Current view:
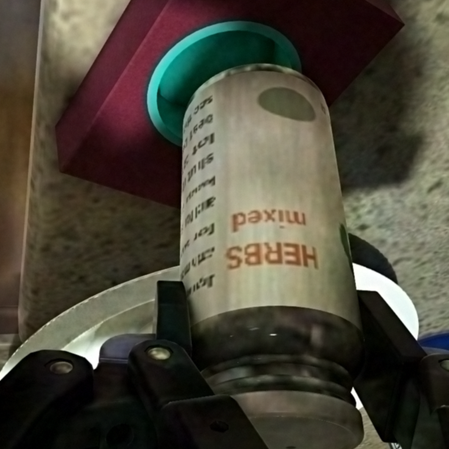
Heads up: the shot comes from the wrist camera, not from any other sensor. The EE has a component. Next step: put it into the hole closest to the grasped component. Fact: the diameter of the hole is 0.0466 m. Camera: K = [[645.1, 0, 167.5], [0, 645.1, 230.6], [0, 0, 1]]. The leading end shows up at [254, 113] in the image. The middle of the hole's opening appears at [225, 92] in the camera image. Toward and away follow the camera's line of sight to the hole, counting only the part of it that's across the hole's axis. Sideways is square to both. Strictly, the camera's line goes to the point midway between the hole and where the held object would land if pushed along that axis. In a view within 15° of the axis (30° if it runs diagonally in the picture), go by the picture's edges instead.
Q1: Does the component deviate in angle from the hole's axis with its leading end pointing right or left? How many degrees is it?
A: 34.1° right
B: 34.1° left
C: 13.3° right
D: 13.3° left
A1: C
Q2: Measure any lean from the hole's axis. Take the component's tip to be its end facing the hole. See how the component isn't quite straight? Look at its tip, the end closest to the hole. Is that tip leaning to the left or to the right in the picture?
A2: Right
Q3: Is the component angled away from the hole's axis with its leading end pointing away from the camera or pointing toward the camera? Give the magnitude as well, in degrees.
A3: Toward, 1.5°
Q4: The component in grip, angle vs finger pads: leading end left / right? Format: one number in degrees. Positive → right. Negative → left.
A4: 0.4
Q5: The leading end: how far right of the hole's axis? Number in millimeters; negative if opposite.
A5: 6.4
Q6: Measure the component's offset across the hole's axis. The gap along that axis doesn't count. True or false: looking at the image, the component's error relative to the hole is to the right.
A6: True
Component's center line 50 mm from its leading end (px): [262, 241]
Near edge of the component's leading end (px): [235, 63]
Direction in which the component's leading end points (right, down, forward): [0.03, -0.82, 0.57]
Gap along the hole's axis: 13.4 mm
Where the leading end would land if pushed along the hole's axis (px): [243, 88]
